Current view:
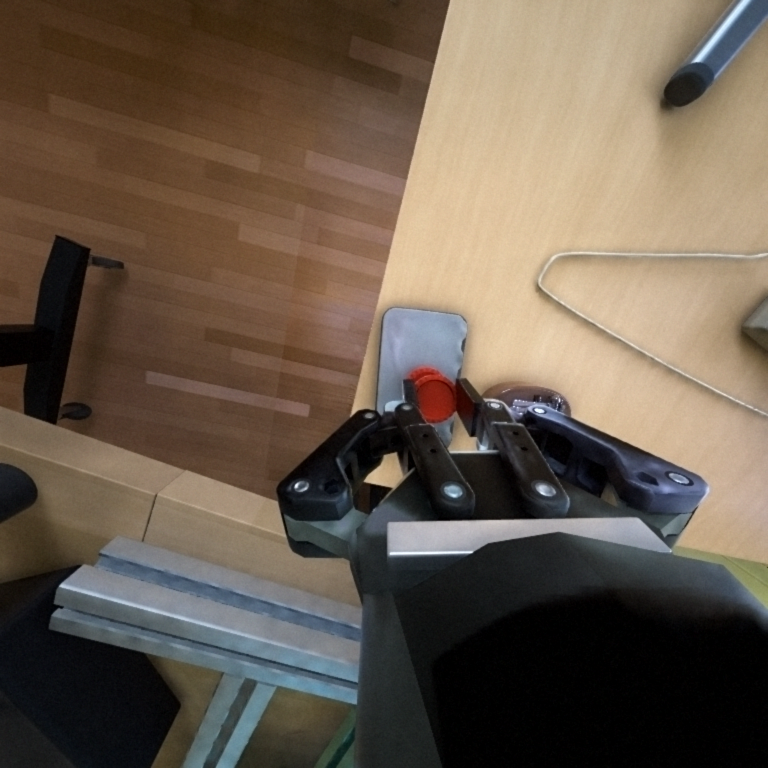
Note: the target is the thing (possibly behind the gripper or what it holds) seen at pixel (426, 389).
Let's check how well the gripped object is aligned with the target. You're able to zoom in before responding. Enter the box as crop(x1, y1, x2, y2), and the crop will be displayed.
crop(380, 360, 480, 460)
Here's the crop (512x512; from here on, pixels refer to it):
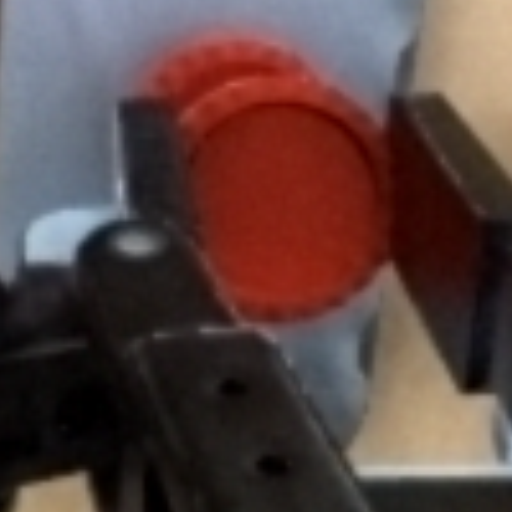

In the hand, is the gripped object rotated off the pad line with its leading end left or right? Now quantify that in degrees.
0°

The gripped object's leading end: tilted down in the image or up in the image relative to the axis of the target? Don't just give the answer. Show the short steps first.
Leading end at (271, 195)
10 mm back along its center line: (284, 207)
If it were straight, that would be at (288, 218)
The difference has a component of 11.0 px up in the image
At about 7.67 px/mm, that's 11.0 / 7.67 = 1.4 mm
Its tail end leans asin(1.4 / 10) = 8° that way, so its leading end points down in the image
So: Down
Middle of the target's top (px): (236, 150)
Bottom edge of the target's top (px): (232, 255)
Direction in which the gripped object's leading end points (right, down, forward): [0.02, -0.09, 1.00]
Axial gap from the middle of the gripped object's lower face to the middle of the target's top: 18.2 mm
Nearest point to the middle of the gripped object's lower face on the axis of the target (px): (263, 185)
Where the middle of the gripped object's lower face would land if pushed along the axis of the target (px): (243, 159)
